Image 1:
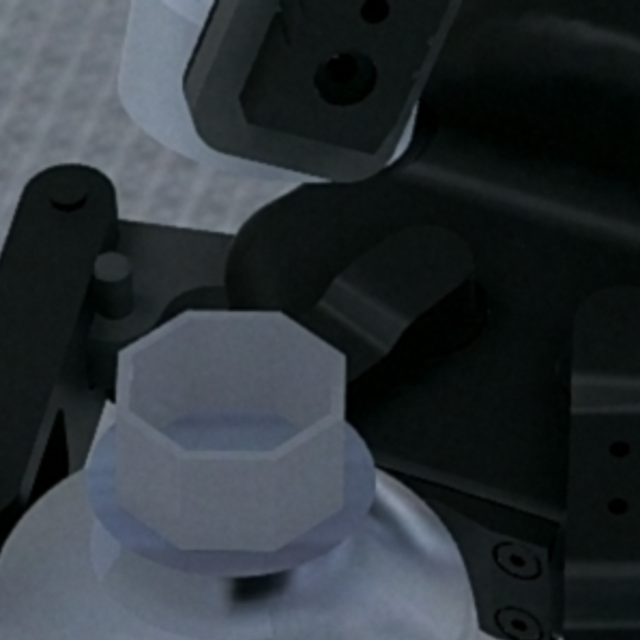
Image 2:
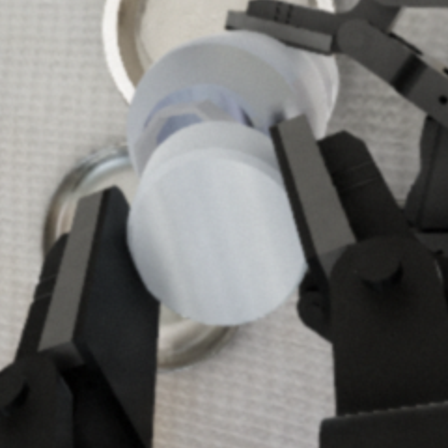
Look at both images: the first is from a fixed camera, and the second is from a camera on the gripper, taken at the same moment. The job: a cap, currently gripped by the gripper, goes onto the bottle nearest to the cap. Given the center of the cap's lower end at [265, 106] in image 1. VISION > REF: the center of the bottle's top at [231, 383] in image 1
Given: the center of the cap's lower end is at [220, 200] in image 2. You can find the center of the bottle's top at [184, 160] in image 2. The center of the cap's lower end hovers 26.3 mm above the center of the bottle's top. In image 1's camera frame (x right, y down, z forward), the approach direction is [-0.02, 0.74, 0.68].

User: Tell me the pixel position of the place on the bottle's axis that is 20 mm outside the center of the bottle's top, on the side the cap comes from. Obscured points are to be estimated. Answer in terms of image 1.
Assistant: [231, 236]

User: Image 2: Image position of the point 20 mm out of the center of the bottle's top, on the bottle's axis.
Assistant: [159, 183]

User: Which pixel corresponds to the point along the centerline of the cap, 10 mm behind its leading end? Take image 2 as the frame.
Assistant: [218, 224]

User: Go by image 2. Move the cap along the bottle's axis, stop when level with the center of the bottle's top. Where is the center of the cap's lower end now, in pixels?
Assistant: [245, 167]

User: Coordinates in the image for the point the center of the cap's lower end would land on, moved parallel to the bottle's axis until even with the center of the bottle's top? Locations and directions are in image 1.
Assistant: [263, 299]

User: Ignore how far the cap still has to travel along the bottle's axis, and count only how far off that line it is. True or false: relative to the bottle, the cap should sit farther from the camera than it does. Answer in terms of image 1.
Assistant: False

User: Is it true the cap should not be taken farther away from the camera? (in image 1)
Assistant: Yes

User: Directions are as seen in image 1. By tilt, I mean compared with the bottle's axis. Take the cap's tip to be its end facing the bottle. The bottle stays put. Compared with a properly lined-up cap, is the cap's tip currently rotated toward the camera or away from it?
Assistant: The tip is rotated 9° toward the camera.

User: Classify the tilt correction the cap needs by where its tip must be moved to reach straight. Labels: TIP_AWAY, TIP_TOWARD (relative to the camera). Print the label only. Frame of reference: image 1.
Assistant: TIP_AWAY

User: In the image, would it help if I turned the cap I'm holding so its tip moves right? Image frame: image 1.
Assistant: Yes

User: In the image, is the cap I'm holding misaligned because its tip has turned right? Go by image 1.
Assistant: No
